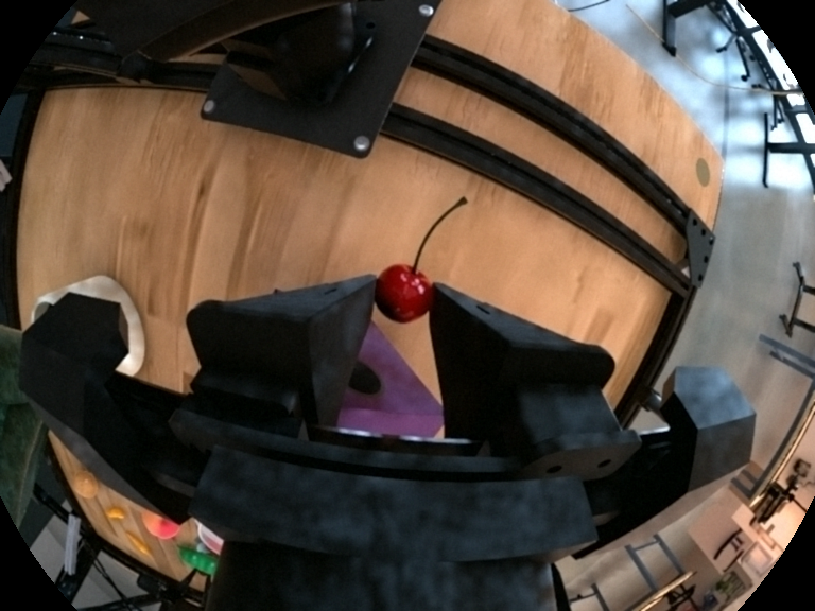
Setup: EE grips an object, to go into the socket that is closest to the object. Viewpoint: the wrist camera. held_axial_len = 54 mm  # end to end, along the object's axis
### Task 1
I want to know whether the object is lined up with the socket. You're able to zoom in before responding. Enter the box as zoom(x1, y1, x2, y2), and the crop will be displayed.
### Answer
zoom(230, 150, 550, 470)
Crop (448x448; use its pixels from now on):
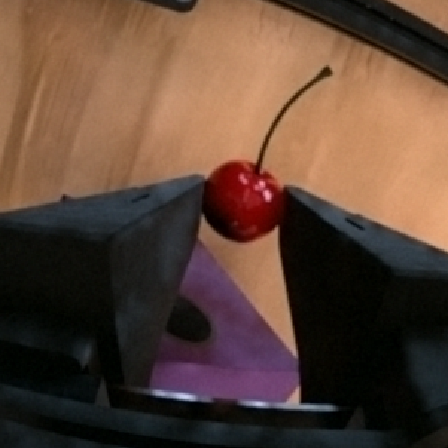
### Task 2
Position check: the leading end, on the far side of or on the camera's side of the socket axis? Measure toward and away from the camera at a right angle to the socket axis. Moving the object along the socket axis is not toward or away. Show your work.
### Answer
Leading end at [225, 231], socket at [177, 314]
Gap along the axis ≈ 31.7 mm
Pushed straight in, it lands at [176, 317]
Its miss has a component of 3.2 px towards the camera
Scale that way ≈ 1.47 px/mm
Offset = 3.2 / 1.47 = 2.2 mm
Answer: Camera's side
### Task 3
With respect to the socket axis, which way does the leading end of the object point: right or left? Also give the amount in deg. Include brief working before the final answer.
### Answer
Leading end at [225, 231]
50 mm back along its center line: [314, 75]
If it were straight, that would be at [315, 78]
The difference has a component of 2.8 px left
At about 3.77 px/mm, that's 2.8 / 3.77 = 0.7 mm
Its tail end leans asin(0.7 / 50) = 1° that way, so its leading end points right
Answer: 1 degree right
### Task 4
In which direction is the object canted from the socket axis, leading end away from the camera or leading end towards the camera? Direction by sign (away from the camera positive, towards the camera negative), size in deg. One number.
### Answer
9
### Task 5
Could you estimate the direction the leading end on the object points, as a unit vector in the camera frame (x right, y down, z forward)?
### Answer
[-0.47, 0.81, 0.35]
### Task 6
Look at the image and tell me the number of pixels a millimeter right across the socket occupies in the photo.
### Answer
3.2
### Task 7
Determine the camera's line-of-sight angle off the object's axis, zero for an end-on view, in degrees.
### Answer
66
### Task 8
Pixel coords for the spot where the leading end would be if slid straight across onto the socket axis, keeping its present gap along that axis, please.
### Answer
[226, 230]
